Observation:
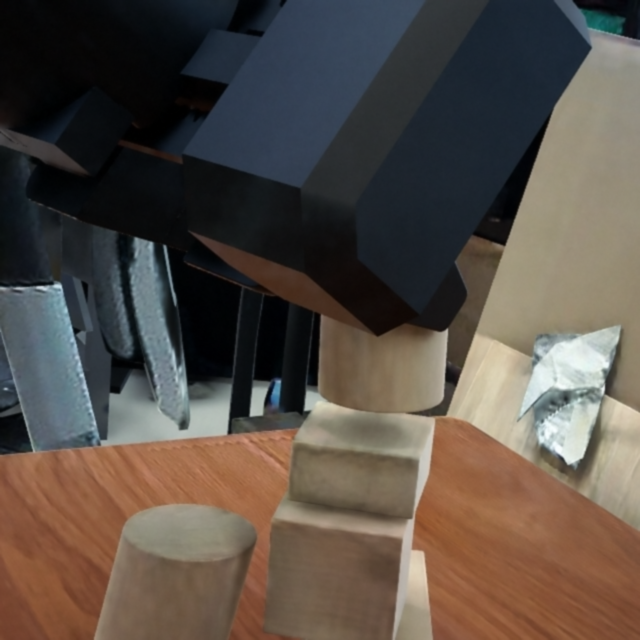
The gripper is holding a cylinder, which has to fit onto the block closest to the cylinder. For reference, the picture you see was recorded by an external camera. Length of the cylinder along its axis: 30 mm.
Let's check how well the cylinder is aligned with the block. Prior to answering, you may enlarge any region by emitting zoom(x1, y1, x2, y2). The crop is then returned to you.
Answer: zoom(160, 260, 470, 570)
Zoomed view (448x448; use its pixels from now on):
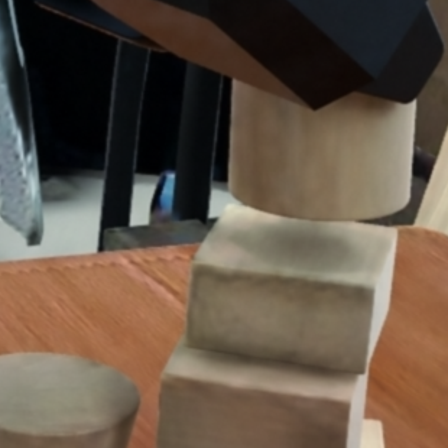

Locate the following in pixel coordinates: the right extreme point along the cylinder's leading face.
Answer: (409, 200)

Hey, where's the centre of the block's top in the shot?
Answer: (297, 242)

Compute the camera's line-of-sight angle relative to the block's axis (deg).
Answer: 70°

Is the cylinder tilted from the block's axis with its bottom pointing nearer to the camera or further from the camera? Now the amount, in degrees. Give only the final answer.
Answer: nearer, 1°

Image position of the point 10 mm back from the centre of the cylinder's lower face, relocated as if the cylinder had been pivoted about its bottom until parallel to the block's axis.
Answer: (324, 134)

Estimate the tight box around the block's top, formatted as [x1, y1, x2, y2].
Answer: [189, 201, 399, 287]

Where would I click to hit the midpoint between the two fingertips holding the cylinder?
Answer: (349, 55)

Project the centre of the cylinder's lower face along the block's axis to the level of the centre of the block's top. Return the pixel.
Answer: (313, 242)

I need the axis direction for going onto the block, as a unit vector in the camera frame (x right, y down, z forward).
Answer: [-0.09, 0.96, 0.27]

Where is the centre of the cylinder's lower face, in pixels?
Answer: (318, 194)

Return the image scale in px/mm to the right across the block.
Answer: 6.3

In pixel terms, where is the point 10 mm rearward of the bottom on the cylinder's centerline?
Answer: (322, 133)
